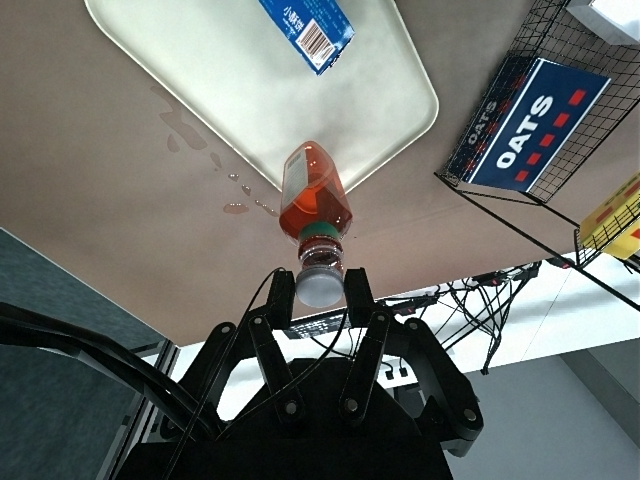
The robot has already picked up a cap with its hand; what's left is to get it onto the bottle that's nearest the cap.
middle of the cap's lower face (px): [319, 282]
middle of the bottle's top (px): [323, 274]
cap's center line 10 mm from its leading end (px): [319, 291]
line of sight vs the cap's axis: 45.7 deg
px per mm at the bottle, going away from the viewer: 0.8
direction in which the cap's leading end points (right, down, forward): [-0.01, -0.58, 0.81]
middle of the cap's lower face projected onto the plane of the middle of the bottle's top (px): [319, 276]
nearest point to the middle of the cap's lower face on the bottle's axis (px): [323, 280]

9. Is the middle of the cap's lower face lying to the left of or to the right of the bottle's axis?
left

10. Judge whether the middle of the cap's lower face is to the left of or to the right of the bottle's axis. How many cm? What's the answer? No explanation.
left, 0.4 cm

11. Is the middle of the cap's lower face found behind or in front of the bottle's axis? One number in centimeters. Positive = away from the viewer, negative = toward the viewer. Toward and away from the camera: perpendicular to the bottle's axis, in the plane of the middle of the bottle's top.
0.2

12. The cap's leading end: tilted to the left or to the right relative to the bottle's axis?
right

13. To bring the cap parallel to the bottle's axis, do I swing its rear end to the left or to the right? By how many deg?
right, 3.6 deg

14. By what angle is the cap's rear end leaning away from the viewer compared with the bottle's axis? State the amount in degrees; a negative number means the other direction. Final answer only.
-4.2

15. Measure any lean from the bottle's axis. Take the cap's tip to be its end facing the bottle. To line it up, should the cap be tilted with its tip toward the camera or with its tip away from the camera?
Tilt it 4.2° with its tip toward the camera.
